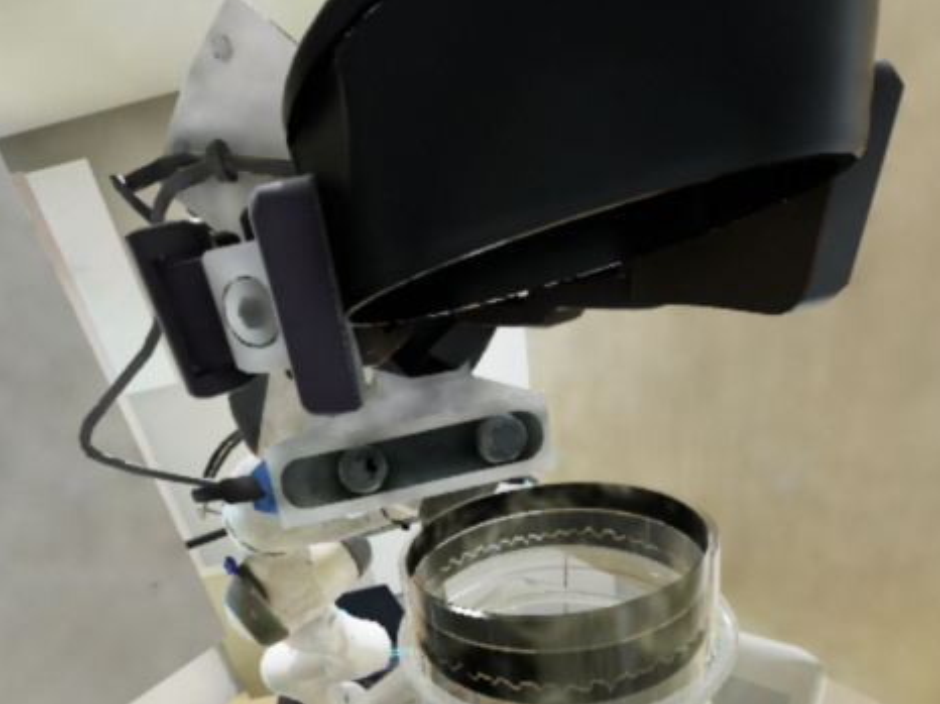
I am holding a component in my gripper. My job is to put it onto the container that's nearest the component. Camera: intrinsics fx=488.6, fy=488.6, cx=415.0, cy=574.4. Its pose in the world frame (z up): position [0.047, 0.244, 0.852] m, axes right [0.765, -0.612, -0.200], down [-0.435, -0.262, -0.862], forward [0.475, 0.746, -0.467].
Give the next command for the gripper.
Tilt the component's tail end 3° right and 5° closer to the camera, pivoting on its lower end. Move the component 4.2 mm left and 2.7 mm farther from the camera. Then push it straight on.
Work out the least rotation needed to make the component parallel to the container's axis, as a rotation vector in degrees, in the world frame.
[5, -1, 0]
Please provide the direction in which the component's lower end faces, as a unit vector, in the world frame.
[-0.03, -0.10, -1.00]
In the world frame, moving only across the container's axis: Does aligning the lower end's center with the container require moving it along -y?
No
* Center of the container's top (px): (544, 534)
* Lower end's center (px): (556, 264)
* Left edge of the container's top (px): (400, 547)
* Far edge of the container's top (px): (543, 482)
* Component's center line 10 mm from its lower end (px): (545, 163)
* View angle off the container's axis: 64°
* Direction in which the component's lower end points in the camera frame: [0.24, 0.89, 0.38]
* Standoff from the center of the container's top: 36.7 mm
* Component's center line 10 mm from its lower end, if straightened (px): (550, 159)
